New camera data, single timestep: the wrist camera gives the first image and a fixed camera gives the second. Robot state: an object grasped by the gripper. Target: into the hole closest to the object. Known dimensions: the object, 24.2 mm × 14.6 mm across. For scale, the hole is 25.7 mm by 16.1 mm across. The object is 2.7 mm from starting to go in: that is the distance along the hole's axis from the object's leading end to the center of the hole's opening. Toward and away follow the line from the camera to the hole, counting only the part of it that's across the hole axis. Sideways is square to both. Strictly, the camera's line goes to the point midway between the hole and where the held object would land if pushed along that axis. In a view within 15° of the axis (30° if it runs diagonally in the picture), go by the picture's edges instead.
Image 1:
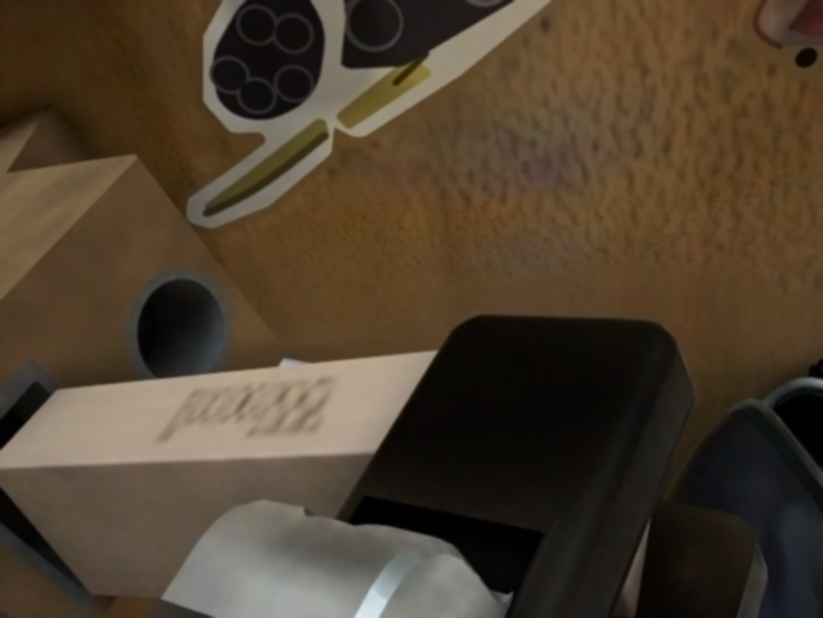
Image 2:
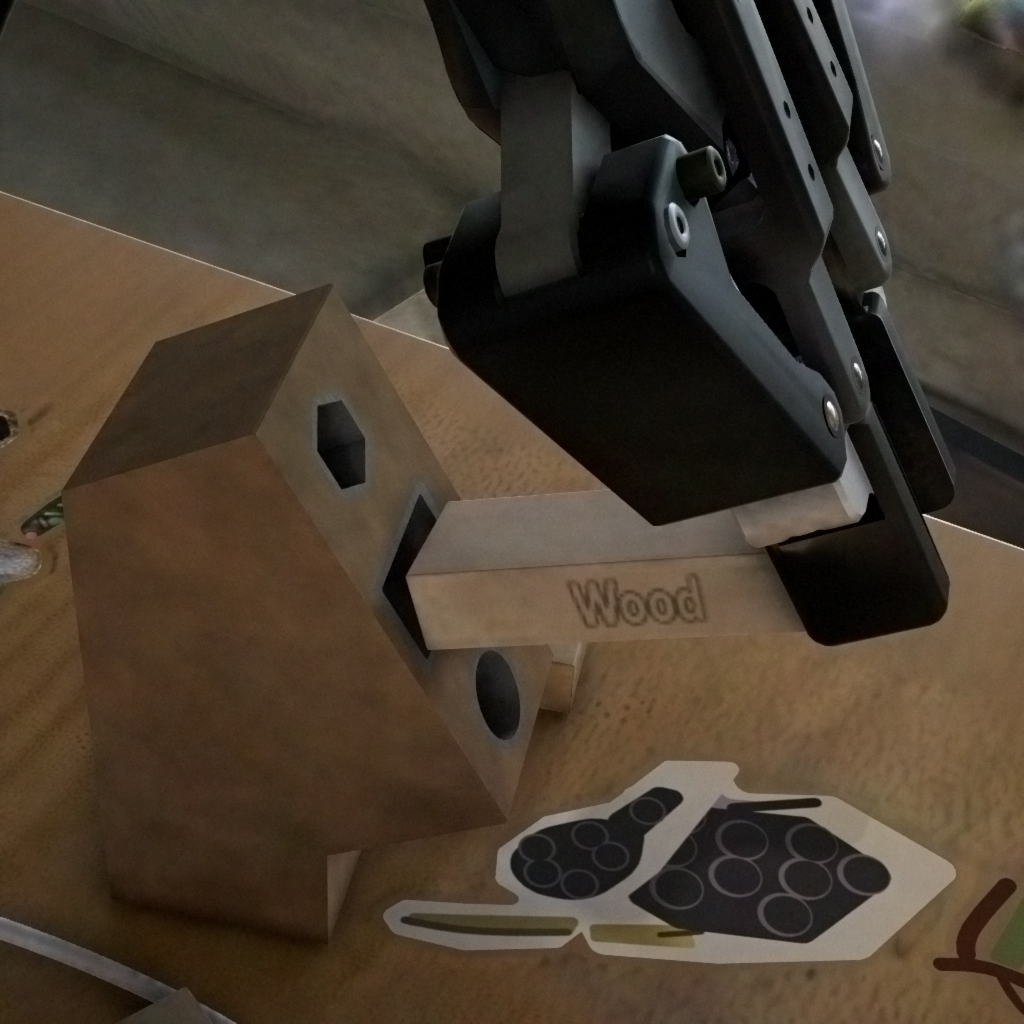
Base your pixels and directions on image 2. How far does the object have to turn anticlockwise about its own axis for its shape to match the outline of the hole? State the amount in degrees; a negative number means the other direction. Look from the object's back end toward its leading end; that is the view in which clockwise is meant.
8

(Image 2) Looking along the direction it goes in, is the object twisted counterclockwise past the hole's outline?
No.

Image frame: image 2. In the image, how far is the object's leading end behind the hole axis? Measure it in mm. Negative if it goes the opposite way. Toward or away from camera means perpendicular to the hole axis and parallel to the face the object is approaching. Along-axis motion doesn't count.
-0.5

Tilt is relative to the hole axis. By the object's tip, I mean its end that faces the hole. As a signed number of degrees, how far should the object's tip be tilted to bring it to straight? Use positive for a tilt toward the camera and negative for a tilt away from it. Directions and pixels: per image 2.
-6°

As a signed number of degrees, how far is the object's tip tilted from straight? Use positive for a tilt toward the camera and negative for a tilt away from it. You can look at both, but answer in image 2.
+6°

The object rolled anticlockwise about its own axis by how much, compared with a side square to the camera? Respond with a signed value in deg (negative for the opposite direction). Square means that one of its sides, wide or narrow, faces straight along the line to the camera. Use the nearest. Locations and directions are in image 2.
31

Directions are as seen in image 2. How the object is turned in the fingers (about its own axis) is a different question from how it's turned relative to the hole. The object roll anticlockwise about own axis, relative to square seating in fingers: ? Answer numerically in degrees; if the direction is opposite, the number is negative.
-7

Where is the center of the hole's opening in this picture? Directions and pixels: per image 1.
(59, 487)

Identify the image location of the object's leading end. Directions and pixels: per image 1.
(73, 492)

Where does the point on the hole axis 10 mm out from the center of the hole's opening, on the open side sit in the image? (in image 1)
(101, 497)

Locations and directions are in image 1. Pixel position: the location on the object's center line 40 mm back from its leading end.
(316, 487)

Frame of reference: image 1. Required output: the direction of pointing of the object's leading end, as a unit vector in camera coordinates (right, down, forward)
[-0.86, 0.11, 0.50]

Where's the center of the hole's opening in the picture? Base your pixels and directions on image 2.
(423, 575)

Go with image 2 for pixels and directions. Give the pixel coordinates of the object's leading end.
(436, 574)

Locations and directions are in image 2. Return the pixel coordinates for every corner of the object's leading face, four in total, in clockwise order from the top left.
(446, 500), (466, 572), (426, 651), (404, 576)

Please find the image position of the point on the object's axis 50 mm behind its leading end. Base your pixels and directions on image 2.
(727, 556)

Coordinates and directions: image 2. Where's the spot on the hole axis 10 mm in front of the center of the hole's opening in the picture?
(474, 562)

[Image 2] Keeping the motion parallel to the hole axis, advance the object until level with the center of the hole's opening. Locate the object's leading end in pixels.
(422, 578)

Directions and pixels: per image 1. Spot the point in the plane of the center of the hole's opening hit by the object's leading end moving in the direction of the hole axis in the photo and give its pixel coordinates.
(62, 489)
